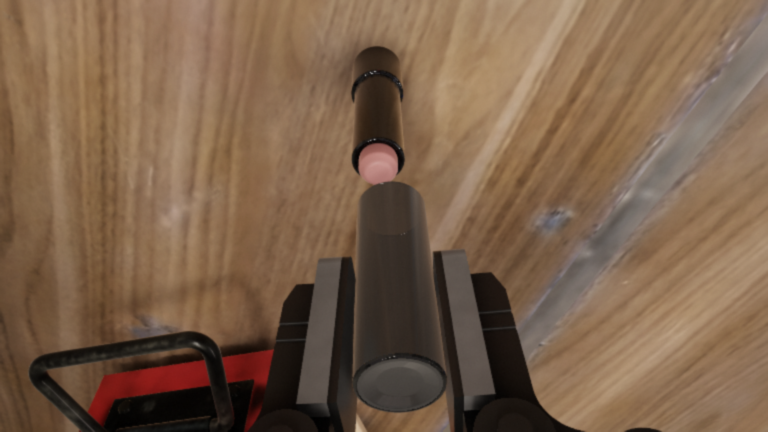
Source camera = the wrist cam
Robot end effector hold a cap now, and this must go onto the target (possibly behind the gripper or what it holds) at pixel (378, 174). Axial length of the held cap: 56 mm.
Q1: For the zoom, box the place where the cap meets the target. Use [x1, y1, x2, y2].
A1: [290, 150, 500, 360]
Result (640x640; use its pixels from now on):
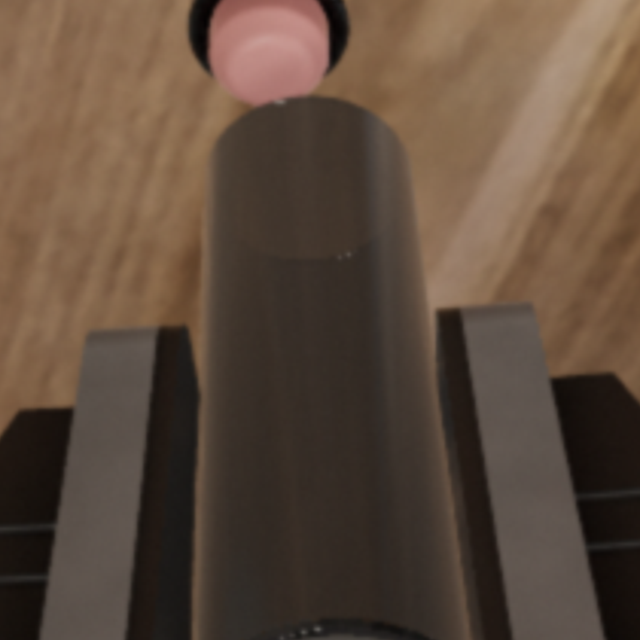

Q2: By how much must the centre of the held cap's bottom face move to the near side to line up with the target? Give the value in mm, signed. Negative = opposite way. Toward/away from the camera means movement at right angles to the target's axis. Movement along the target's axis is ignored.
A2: 2.1

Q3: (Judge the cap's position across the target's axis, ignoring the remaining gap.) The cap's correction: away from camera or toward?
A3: Toward the camera.

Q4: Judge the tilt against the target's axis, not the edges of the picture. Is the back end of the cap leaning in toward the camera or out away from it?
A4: toward

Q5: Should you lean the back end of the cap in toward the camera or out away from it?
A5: away
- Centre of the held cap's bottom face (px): [307, 181]
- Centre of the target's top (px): [269, 74]
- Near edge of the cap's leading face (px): [306, 94]
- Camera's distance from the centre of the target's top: 15.7 cm
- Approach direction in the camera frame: [-0.02, -0.65, 0.76]
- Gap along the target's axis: 13.5 mm
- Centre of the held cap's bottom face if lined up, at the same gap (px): [270, 165]
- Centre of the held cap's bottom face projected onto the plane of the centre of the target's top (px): [304, 90]
